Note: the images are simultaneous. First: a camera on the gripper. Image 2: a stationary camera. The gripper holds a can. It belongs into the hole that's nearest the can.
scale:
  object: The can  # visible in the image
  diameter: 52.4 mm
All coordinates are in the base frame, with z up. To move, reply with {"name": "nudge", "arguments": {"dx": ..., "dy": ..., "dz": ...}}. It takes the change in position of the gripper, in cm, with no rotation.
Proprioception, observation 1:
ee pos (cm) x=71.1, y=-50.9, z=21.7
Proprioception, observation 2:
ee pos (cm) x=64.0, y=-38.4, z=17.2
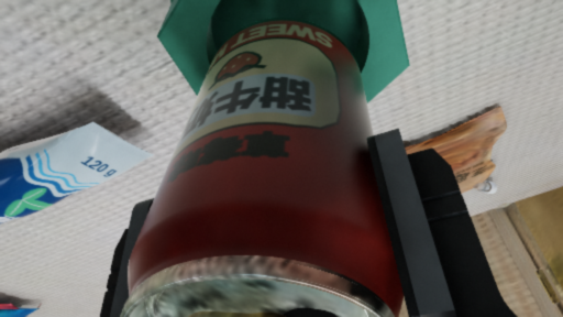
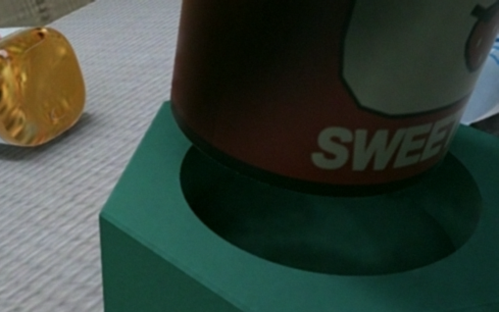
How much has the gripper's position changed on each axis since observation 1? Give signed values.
x=-7.1, y=12.5, z=-4.5

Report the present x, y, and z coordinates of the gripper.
x=64.0, y=-38.4, z=17.2
